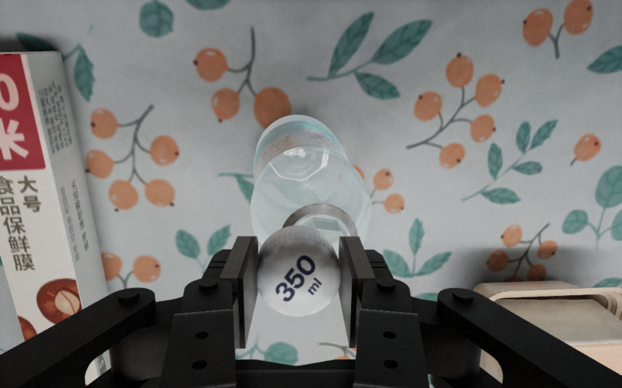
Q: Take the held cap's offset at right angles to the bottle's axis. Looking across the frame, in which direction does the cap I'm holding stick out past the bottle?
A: To the left.

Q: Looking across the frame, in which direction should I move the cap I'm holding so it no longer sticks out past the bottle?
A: To the right.

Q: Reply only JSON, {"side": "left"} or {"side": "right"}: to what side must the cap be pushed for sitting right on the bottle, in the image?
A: {"side": "right"}

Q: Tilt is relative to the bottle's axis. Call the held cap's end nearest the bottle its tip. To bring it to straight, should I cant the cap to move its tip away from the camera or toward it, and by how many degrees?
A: Tip toward the camera, 5°

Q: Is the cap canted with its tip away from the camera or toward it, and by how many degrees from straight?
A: Tip away from the camera, 5°

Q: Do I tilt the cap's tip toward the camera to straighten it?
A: Yes.
